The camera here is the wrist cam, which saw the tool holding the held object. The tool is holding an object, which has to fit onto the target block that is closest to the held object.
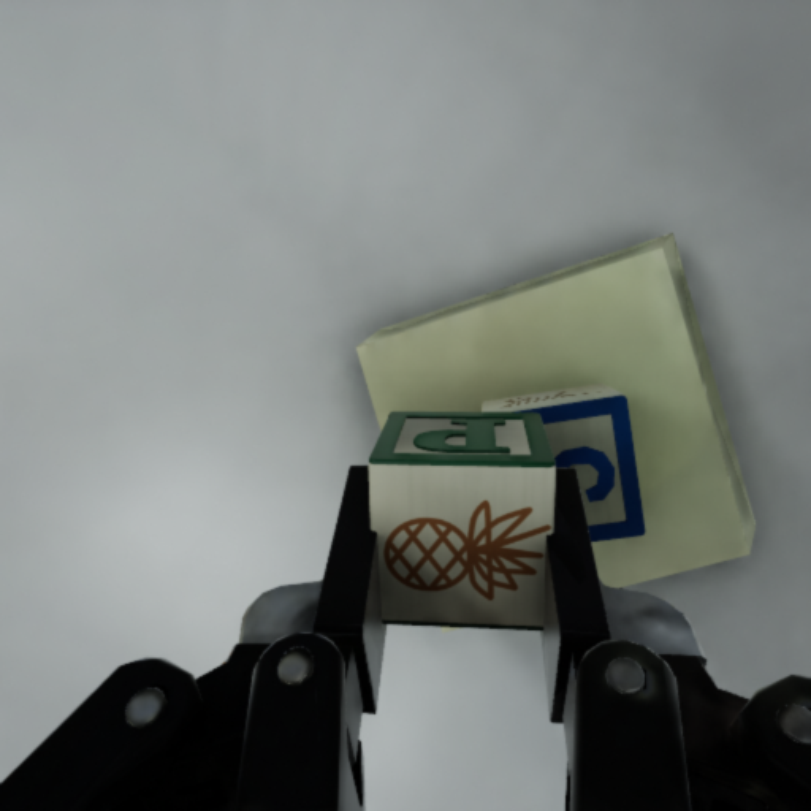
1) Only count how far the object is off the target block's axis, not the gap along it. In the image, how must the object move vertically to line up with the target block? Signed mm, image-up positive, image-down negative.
+1 mm
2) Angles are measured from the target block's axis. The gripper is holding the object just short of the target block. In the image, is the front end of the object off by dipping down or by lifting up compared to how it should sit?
up
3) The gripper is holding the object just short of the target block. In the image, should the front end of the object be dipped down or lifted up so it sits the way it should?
down
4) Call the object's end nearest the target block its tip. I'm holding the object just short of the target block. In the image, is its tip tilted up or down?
Up
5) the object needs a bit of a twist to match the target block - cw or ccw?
ccw
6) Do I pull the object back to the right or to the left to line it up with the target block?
right
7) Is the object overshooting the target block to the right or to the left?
left
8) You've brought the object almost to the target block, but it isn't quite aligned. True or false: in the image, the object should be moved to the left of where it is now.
False
